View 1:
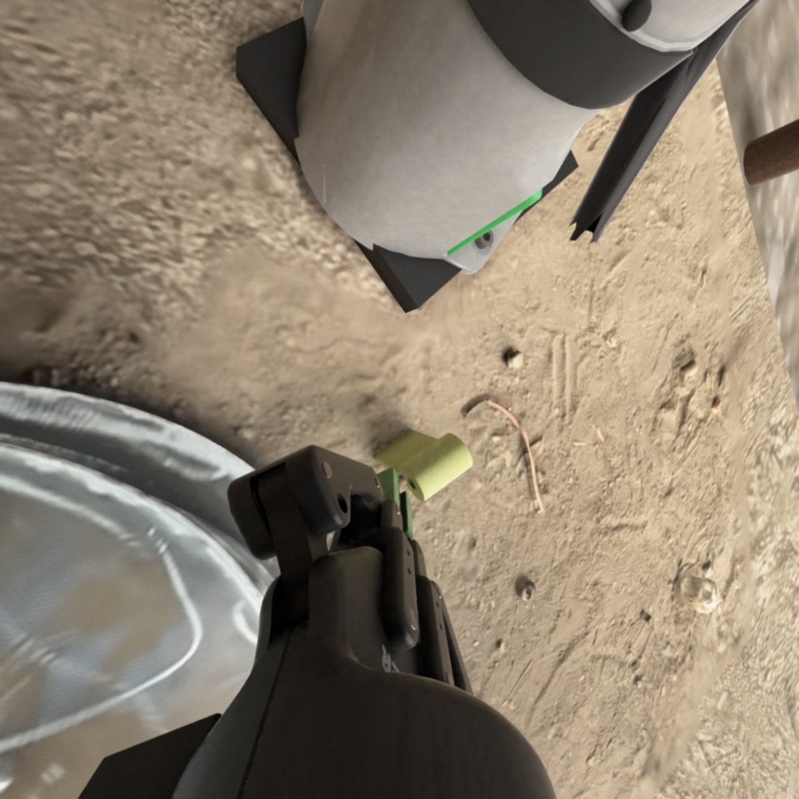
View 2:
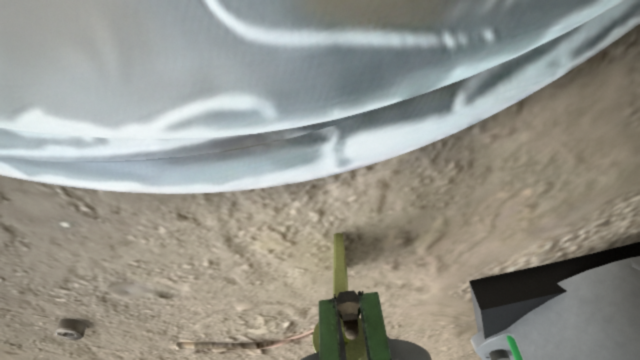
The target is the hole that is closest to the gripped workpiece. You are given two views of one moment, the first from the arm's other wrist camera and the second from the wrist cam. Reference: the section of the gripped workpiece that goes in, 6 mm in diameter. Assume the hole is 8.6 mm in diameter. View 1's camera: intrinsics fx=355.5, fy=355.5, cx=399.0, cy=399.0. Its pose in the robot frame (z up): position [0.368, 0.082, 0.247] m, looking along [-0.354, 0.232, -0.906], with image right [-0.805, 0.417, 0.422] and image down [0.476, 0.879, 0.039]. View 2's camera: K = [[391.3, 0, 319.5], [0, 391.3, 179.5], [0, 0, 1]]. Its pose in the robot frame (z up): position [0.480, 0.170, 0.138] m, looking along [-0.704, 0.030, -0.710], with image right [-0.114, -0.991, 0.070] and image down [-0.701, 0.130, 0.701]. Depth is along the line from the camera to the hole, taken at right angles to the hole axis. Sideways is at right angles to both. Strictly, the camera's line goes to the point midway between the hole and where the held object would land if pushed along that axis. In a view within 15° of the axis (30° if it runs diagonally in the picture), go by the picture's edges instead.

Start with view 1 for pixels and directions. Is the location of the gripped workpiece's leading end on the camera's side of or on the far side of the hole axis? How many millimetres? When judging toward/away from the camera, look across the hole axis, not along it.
camera's side, 2.4 mm
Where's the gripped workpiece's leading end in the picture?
(404, 478)
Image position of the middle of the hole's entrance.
(411, 483)
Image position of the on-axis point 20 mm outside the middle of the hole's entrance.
(382, 503)
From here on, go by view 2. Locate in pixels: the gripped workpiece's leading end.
(351, 333)
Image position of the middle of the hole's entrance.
(340, 336)
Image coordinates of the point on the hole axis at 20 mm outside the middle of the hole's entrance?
(336, 315)
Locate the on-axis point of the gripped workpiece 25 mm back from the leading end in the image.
(348, 301)
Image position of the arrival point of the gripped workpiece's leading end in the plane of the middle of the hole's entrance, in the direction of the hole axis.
(352, 335)
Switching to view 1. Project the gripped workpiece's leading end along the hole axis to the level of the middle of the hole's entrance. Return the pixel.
(407, 476)
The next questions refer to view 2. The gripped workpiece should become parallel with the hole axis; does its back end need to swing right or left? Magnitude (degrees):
left, 1°
